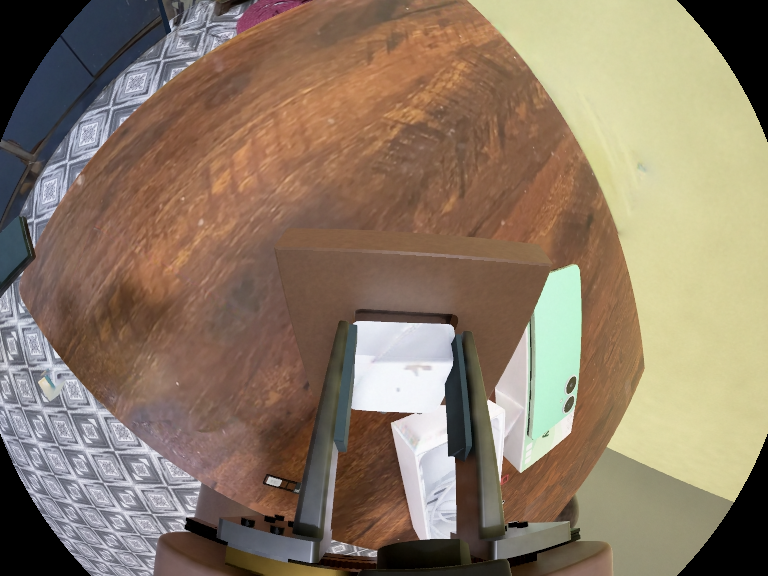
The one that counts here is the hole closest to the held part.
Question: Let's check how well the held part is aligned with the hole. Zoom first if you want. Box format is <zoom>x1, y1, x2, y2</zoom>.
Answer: <zoom>310, 240, 530, 460</zoom>
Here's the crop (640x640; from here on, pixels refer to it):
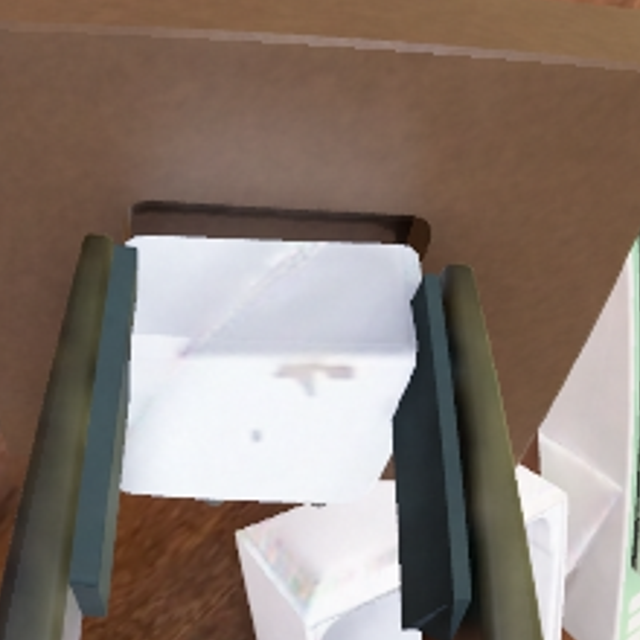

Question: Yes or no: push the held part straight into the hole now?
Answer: Yes. It's lined up and straight, so slide it straight in.

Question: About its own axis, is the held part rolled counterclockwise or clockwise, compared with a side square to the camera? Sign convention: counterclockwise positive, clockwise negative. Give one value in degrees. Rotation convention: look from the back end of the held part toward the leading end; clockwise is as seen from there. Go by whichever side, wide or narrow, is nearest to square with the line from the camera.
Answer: -1.0
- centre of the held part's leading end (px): [257, 325]
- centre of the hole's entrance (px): [261, 311]
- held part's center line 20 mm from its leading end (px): [254, 428]
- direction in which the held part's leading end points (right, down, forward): [0.06, -0.61, 0.79]
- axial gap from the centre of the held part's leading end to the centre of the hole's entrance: 3 mm
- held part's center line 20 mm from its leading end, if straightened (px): [253, 427]
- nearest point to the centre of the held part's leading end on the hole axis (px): [261, 324]
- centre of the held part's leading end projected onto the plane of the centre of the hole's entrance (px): [258, 312]
